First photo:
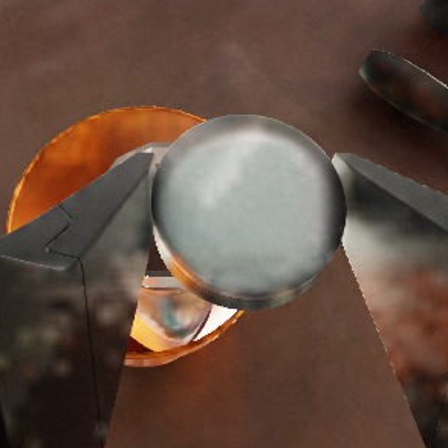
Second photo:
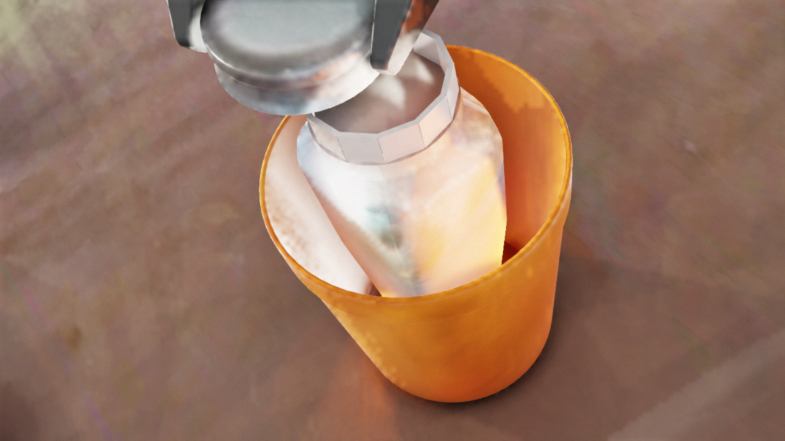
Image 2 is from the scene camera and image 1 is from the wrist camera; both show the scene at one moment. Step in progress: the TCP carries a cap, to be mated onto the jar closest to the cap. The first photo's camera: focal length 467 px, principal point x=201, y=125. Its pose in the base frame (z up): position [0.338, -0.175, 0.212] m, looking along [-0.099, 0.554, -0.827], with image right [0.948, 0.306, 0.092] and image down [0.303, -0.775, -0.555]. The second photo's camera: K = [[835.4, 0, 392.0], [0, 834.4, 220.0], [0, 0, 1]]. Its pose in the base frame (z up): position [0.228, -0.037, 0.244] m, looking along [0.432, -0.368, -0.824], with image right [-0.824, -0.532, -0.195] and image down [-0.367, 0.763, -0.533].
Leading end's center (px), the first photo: x=243, y=216

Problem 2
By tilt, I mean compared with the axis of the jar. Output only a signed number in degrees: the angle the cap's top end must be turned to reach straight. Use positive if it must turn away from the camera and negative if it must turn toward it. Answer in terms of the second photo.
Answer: 1.6

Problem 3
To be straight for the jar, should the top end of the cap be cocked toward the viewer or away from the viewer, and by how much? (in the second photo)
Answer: Away from the viewer, 1.6°
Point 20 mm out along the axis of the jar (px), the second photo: x=354, y=11
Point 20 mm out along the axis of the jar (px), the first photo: x=170, y=164

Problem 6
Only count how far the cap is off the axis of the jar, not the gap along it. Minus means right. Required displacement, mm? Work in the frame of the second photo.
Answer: -13.0 mm

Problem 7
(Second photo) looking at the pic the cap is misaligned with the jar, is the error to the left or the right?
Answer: to the left
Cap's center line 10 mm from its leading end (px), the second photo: x=294, y=13
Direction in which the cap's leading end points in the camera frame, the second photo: [0.13, 0.53, 0.84]
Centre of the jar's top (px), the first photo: x=167, y=204
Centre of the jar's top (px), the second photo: x=375, y=76

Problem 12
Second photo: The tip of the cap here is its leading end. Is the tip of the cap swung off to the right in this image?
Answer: No.

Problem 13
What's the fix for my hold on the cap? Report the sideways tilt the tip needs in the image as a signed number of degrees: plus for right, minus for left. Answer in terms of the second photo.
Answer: 3.6°
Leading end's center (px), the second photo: x=303, y=45
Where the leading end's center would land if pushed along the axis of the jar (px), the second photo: x=308, y=58

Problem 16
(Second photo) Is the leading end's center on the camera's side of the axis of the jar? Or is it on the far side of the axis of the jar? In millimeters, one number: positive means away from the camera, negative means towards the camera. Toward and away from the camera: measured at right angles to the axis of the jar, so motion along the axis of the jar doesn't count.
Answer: 12.9
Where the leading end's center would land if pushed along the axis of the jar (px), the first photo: x=240, y=223

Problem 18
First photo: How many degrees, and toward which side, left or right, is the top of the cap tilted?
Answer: 3.7 degrees, left

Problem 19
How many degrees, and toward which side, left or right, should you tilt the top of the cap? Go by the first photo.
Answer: 3.7 degrees, right
